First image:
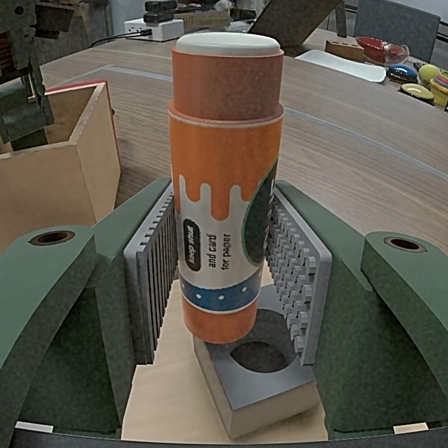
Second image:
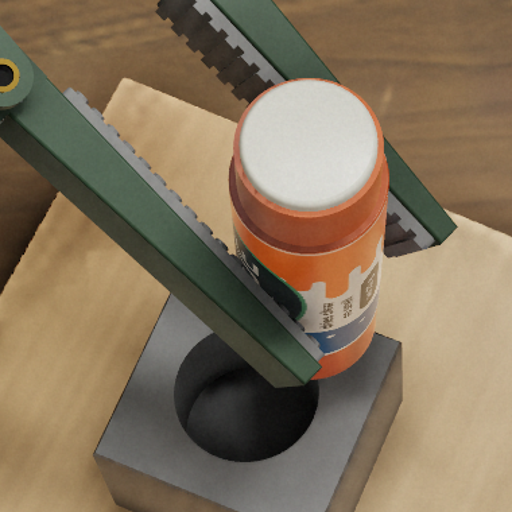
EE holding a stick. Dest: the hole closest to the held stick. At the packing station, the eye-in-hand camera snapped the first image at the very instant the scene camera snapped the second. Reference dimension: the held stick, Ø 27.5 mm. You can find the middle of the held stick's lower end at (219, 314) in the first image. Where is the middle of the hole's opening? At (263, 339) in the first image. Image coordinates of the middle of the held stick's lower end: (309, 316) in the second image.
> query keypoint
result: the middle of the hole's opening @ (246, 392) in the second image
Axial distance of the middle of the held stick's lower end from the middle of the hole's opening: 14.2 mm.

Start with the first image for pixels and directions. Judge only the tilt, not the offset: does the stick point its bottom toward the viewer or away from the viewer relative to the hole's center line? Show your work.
If it were straight, the stick would be seen about 35° from end-on
It's seen about 39° from end-on
Its top leans 39 - 35 = 4° away from the viewer, so its bottom points toward the viewer
Answer: toward
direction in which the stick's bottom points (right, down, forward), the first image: [-0.02, 0.66, 0.75]
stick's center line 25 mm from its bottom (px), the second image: (309, 277)
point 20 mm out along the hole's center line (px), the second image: (239, 360)
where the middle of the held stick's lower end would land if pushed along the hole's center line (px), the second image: (312, 340)
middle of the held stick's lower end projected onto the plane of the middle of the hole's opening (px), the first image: (219, 334)
